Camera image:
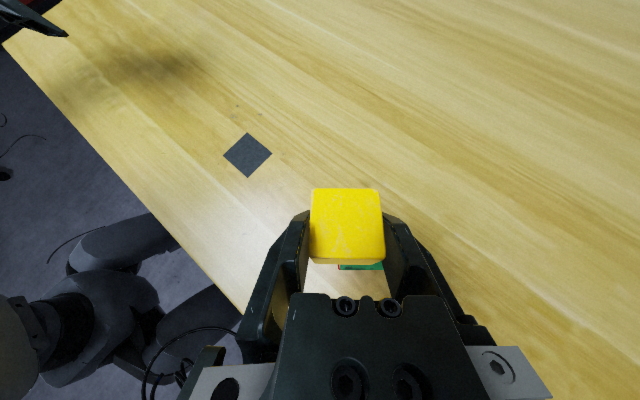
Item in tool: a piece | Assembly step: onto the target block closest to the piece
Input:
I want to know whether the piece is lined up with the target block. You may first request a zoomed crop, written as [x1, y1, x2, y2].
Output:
[290, 130, 450, 290]
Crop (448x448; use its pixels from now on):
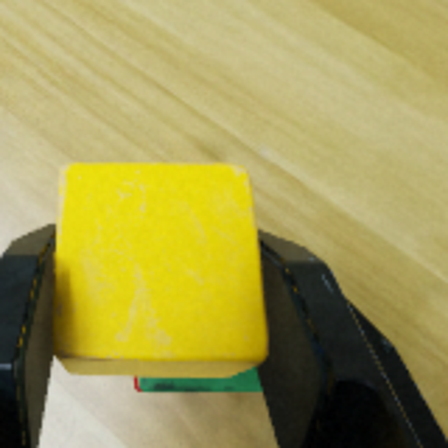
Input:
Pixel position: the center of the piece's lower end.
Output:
(144, 297)
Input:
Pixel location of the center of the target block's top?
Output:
(207, 318)
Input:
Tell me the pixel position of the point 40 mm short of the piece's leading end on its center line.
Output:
(157, 253)
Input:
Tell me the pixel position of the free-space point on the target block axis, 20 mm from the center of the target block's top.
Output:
(218, 315)
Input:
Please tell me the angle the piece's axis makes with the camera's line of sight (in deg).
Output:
12.7°
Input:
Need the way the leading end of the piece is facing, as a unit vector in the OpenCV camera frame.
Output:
[0.04, 0.39, 0.92]
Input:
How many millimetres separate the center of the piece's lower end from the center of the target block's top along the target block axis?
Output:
Can't tell exactly from nearly end-on: roughly 13 to 30 mm. A look from the side would help.
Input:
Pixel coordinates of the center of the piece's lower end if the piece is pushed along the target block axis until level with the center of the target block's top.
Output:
(143, 301)
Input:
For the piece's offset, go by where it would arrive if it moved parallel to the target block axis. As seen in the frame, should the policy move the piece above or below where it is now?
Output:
Below
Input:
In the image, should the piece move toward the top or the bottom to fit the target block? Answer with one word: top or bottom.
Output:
bottom
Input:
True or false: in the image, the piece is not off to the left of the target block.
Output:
False
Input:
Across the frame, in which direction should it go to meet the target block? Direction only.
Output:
right
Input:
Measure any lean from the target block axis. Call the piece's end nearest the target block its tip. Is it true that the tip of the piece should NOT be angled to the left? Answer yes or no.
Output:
yes
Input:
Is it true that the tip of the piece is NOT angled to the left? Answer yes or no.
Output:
no
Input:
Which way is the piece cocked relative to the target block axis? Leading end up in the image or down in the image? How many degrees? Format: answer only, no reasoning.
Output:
down, 7.5°
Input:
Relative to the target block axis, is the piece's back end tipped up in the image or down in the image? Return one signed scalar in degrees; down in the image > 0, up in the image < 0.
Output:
-7.5
